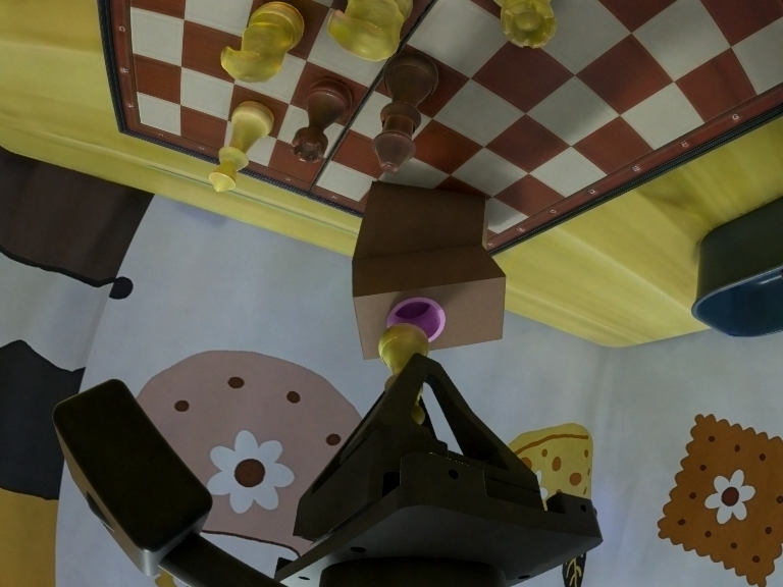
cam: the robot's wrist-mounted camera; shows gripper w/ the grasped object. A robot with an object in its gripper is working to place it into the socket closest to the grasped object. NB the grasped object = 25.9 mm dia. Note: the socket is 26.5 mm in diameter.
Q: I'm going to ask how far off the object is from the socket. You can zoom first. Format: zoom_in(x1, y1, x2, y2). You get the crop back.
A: zoom_in(320, 280, 450, 410)
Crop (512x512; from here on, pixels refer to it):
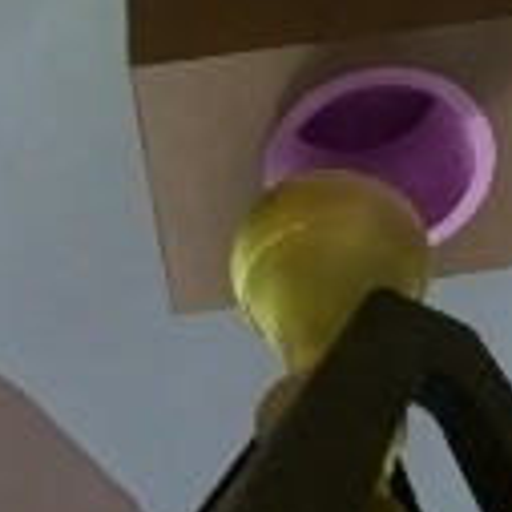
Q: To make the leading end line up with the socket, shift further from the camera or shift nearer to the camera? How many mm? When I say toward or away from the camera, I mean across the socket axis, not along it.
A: nearer, 2.8 mm
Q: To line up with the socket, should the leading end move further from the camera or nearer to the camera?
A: nearer
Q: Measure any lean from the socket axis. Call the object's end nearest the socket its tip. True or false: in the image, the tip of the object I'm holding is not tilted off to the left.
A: True
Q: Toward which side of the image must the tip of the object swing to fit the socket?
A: Left
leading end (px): (331, 243)
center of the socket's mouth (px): (380, 168)
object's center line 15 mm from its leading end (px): (331, 317)
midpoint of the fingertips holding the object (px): (376, 362)
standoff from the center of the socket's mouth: 10.0 mm
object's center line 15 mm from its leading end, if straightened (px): (346, 315)
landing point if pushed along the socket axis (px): (322, 199)
